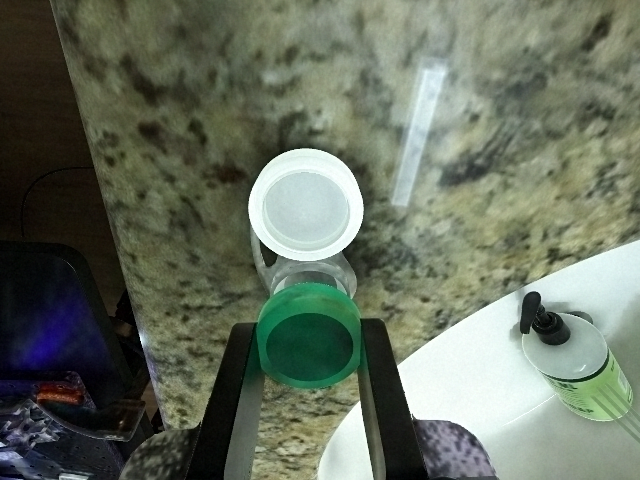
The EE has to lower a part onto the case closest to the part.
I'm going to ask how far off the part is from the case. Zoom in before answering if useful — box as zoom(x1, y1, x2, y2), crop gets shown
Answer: zoom(220, 220, 390, 390)
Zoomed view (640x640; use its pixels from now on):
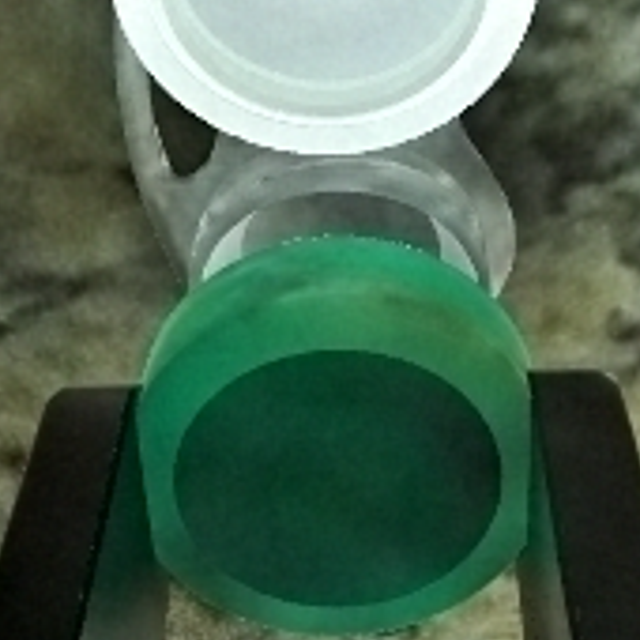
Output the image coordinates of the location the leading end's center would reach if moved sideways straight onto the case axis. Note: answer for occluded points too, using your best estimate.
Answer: (337, 404)
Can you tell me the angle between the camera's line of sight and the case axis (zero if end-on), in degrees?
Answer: 42.5°
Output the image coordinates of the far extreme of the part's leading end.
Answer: (335, 551)
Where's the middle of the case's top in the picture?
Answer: (339, 304)
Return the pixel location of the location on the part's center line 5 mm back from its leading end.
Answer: (338, 446)
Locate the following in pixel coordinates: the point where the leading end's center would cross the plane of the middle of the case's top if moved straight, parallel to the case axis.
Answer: (341, 302)
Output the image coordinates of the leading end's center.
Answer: (339, 403)
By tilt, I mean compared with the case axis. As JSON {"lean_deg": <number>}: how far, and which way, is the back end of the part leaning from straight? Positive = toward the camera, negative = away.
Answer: {"lean_deg": 8.4}
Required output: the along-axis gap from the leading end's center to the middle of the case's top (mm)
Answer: 12 mm
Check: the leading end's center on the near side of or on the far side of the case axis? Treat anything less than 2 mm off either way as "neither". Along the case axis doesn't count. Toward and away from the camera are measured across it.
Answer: neither
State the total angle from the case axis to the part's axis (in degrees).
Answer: 8.5°
